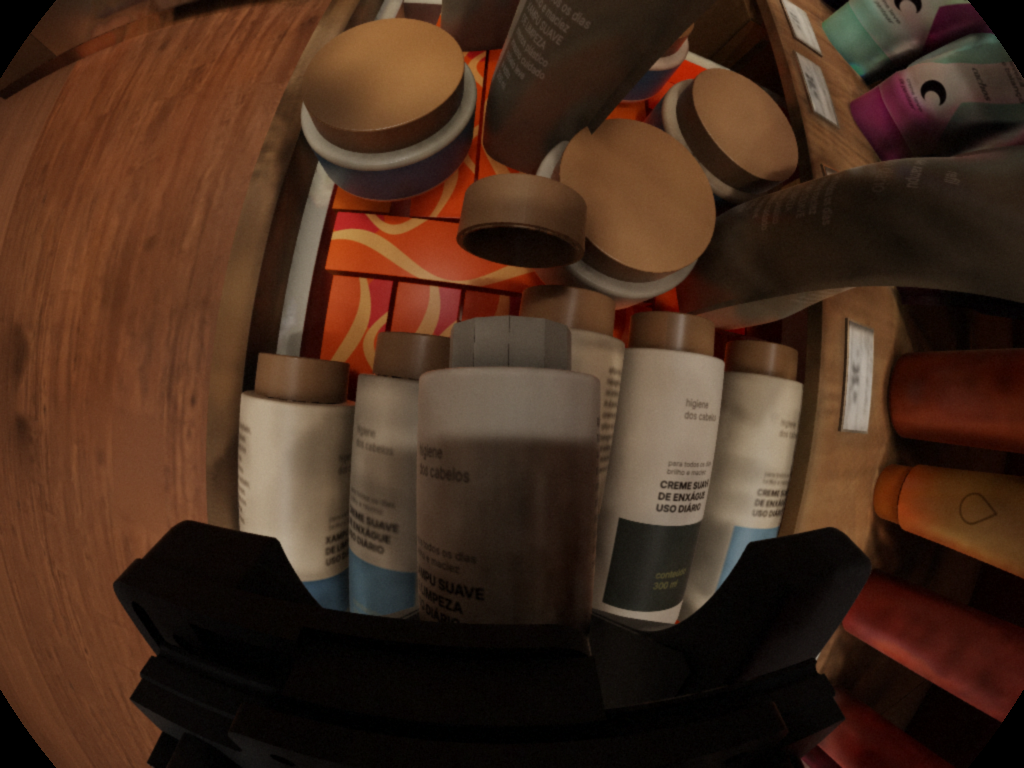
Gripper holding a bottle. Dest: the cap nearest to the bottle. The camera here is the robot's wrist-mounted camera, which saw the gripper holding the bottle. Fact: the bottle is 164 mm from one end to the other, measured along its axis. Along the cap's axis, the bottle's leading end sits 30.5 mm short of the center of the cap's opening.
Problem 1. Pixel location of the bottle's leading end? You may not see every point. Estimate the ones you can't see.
(510, 331)
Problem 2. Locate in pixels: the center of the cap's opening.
(519, 249)
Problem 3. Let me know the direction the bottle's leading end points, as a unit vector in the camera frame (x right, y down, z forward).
[0.02, -1.00, 0.10]
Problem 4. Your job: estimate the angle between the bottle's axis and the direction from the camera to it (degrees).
77°
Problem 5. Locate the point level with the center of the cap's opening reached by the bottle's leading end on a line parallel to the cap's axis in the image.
(521, 244)
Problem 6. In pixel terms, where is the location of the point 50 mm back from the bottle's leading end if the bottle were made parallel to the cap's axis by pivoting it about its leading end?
(492, 481)
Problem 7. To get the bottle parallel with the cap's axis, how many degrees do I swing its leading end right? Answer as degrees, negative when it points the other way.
6
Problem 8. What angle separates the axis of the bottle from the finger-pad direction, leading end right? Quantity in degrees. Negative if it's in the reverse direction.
0
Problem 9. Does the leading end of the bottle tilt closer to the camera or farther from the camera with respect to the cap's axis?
farther
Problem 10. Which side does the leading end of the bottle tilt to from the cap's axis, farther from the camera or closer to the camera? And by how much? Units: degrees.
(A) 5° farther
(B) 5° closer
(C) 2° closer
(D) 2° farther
A
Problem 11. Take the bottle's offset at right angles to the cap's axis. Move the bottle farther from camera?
Yes
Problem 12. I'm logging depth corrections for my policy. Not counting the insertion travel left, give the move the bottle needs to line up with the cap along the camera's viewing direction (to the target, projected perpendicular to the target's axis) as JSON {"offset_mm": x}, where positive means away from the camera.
{"offset_mm": 5.9}
